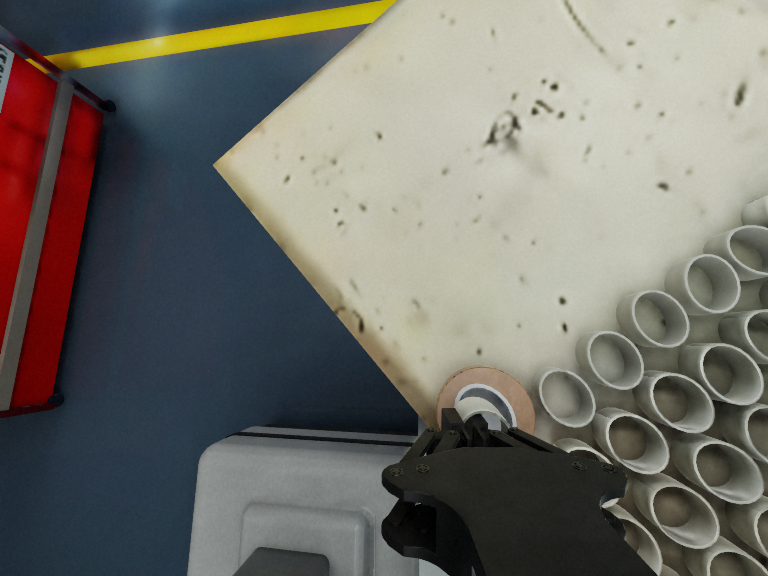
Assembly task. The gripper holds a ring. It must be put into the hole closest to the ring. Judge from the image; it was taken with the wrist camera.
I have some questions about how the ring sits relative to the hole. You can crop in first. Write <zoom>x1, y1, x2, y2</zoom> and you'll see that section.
<zoom>410, 340, 550, 480</zoom>
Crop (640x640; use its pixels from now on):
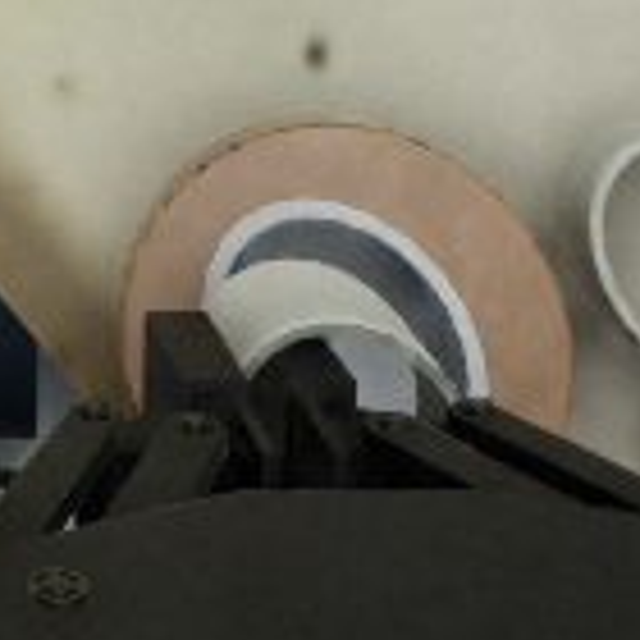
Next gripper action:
Swing the ring's back end 9° to the left and 15° toward the top of the picture, pivoting on its leading end. Shift the ring 5 mm to the right and 3 mm toward the top of the picture. Then slide it straight in.
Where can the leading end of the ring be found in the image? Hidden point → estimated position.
[310, 378]
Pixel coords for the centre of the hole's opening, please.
[342, 347]
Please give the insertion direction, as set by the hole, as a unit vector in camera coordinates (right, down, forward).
[0.15, 0.16, 0.98]
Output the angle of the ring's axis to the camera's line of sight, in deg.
31°
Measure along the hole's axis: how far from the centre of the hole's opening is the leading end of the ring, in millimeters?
Unclear when looking along the axis: probably 0 to 17 mm. A look from the side would help.
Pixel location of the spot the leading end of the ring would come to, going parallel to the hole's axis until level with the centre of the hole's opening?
[305, 369]
